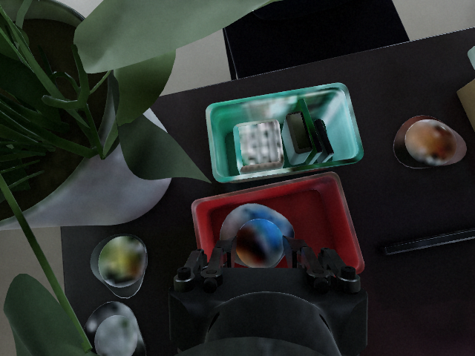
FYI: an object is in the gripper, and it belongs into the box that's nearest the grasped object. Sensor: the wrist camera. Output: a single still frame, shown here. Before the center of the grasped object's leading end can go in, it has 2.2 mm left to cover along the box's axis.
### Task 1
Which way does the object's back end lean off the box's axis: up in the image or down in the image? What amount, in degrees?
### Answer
Unclear from this view: somewhere between 38 degrees up and 5 degrees down. I'd look again from closer, or from another side.
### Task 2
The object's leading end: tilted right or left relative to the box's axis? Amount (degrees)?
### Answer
Unclear from this view: probably between 21 degrees left and 23 degrees right. I'd look again from closer, or from another side.
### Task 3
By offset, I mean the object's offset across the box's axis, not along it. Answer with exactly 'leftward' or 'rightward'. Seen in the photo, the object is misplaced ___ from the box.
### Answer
leftward
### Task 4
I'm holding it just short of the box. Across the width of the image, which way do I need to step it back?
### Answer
To the right.
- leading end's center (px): (256, 235)
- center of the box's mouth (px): (273, 234)
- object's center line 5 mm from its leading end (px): (256, 235)
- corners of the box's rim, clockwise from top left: (193, 203), (335, 173), (362, 269), (209, 298)
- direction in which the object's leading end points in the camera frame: [0.07, 0.20, 0.98]
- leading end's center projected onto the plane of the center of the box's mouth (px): (256, 235)
